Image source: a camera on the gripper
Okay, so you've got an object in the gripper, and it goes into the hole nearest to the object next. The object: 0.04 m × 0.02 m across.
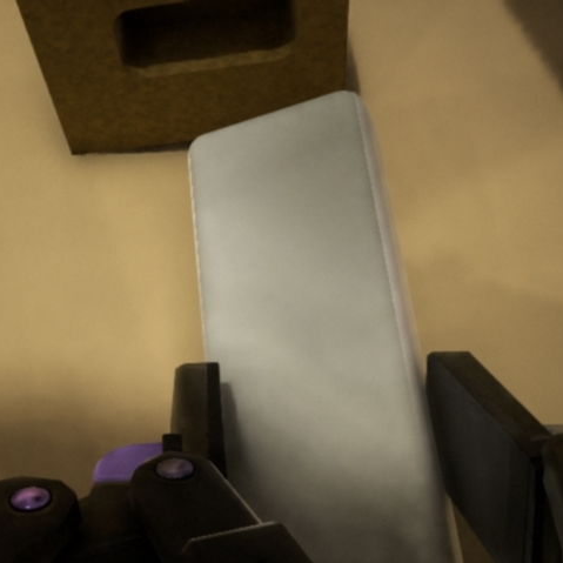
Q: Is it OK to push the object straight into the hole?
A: No. Tilt the object's rear end 3.7° toward the viewer, pivoting on its leading end. Twist it 17.4° clockwise, as seen from its rear end. Move the object 14.3 mm to the left. Then push it straight in.
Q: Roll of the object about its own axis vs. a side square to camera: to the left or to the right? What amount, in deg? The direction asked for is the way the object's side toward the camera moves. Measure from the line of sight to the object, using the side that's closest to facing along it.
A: left, 14.2°
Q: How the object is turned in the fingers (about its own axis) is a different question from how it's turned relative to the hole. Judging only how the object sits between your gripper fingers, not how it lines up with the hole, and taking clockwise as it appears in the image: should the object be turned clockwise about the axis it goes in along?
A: Yes
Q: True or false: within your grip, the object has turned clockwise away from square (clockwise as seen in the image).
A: False
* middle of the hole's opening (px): (206,35)
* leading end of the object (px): (279,128)
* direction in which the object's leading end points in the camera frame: [-0.05, -0.89, 0.45]
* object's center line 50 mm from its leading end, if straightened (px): (307,329)
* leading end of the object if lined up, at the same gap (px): (215,139)
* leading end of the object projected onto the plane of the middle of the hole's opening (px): (265,24)
